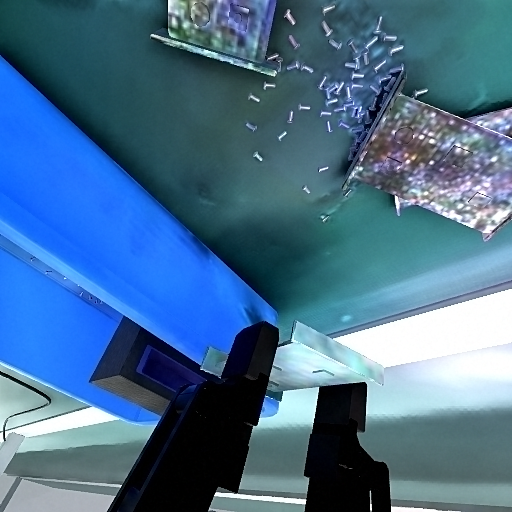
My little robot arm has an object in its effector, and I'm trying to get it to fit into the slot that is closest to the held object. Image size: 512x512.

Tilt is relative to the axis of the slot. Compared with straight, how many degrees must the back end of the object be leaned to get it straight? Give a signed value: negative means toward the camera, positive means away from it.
+19°
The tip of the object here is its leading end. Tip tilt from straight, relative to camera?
19° away from the camera.
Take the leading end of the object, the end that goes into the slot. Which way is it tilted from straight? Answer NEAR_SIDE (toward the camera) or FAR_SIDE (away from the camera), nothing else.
FAR_SIDE
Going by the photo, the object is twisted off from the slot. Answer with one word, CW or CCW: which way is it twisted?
CCW
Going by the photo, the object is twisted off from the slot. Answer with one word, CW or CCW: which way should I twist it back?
CW
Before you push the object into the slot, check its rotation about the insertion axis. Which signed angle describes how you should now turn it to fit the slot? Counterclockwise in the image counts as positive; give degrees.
-2°
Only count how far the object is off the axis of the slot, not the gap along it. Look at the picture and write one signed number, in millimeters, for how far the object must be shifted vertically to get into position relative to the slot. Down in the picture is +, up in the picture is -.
-3.5 mm
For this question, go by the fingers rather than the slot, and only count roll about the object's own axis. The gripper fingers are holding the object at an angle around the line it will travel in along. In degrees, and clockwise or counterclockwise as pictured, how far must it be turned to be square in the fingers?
3 degrees, clockwise
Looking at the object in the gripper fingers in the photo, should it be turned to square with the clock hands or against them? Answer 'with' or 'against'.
with
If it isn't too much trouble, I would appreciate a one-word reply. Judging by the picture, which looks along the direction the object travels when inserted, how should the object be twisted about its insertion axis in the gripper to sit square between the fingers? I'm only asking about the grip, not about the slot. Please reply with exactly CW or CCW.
CW
